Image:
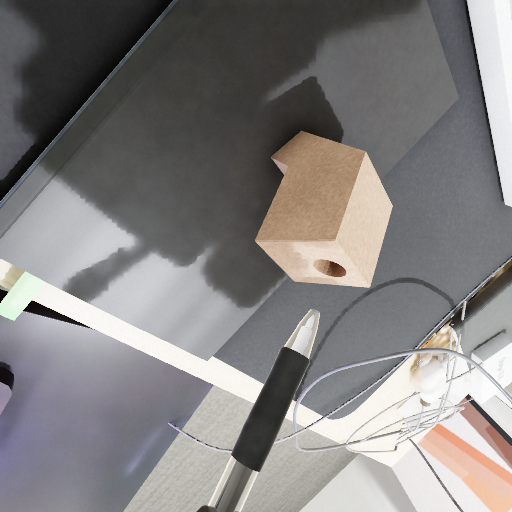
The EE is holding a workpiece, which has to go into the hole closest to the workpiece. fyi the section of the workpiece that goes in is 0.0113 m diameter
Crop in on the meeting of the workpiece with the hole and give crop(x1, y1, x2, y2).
crop(210, 200, 430, 420)
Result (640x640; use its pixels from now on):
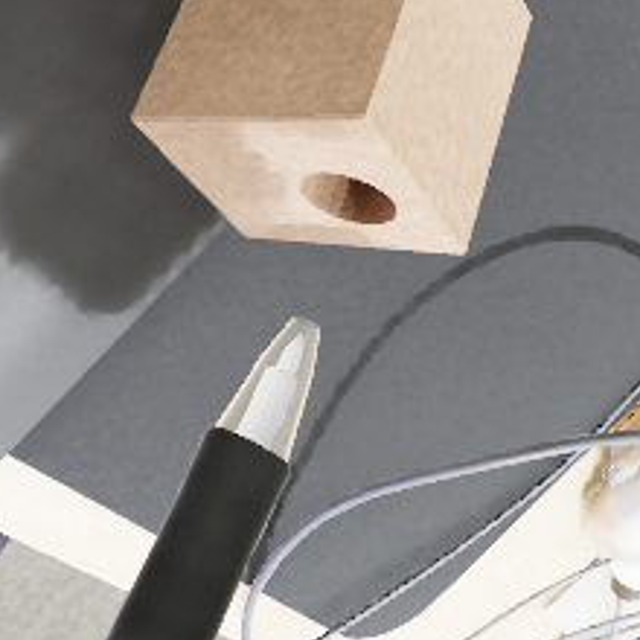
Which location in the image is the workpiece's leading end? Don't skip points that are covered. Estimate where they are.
[307, 322]
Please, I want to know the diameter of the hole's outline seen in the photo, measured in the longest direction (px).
103 px
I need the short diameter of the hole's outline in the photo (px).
43 px
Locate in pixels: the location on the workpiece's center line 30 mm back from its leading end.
[203, 547]
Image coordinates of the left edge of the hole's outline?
[298, 183]
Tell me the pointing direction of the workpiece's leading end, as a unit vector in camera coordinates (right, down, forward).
[0.46, -0.83, 0.31]
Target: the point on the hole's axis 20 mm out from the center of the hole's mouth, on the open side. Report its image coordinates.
[301, 334]
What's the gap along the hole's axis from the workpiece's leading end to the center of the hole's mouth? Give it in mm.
18.3 mm
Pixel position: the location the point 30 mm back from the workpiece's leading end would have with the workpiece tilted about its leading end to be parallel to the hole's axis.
[227, 557]
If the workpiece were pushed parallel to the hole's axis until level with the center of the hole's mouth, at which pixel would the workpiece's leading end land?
[349, 198]
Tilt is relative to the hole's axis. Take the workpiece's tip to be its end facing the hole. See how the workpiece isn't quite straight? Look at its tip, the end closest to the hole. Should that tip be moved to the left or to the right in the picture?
Left
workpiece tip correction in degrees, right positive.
-6
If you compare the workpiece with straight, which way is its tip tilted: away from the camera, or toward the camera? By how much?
Toward the camera, 4 degrees
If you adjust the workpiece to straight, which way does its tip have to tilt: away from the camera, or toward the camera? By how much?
Away from the camera, 4 degrees
